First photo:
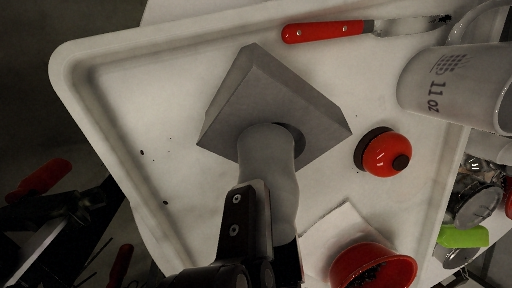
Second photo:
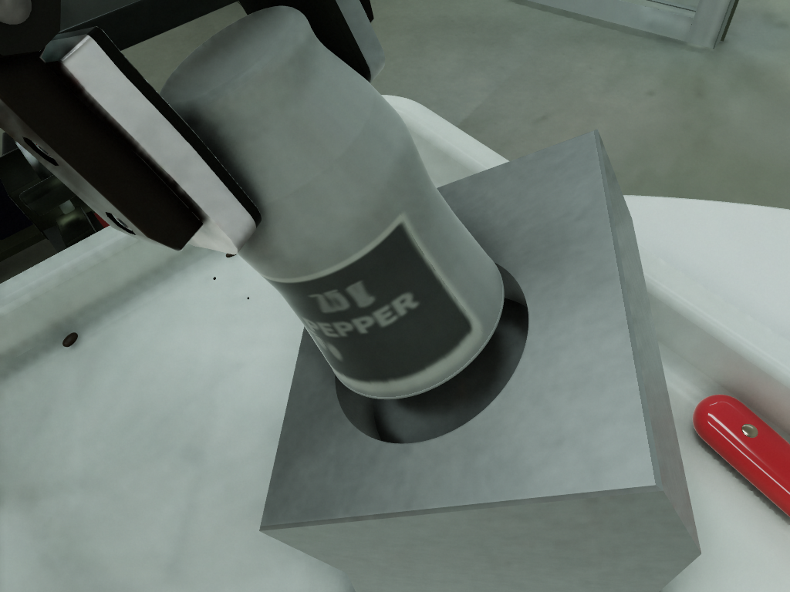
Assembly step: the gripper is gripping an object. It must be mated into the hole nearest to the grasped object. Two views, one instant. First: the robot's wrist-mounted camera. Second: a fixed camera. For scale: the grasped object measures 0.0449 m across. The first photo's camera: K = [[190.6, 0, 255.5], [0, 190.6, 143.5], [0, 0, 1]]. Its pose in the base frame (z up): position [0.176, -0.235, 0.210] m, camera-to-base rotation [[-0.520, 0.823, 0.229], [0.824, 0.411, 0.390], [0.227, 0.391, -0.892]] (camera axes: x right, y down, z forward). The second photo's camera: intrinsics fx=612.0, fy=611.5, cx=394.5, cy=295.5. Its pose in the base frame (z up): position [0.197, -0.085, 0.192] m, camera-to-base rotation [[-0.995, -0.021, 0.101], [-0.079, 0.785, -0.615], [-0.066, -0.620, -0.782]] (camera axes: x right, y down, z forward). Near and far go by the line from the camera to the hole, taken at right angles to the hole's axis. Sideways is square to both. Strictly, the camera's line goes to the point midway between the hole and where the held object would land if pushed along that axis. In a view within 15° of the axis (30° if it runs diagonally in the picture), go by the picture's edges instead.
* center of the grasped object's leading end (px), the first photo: (265, 146)
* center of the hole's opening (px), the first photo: (274, 146)
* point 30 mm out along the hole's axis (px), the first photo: (276, 177)
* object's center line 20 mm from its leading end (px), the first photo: (266, 165)
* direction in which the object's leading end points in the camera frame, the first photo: [0.01, -0.66, 0.75]
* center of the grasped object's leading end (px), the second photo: (411, 313)
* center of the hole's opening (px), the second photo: (424, 341)
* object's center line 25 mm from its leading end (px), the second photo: (359, 242)
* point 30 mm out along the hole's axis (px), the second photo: (352, 261)
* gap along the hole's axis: 2 mm
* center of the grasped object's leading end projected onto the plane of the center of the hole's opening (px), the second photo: (415, 319)
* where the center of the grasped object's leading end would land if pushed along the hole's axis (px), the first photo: (265, 144)
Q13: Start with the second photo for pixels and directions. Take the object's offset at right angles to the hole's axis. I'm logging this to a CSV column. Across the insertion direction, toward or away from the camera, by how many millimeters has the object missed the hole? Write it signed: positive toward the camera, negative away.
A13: -7
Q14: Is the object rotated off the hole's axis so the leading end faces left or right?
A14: left
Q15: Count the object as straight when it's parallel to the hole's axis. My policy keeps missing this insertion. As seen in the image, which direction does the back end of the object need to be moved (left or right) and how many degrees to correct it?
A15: Left, 4 degrees
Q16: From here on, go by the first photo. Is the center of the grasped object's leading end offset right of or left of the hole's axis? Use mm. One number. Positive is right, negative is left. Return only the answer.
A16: -7
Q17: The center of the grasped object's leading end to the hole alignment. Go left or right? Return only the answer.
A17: right
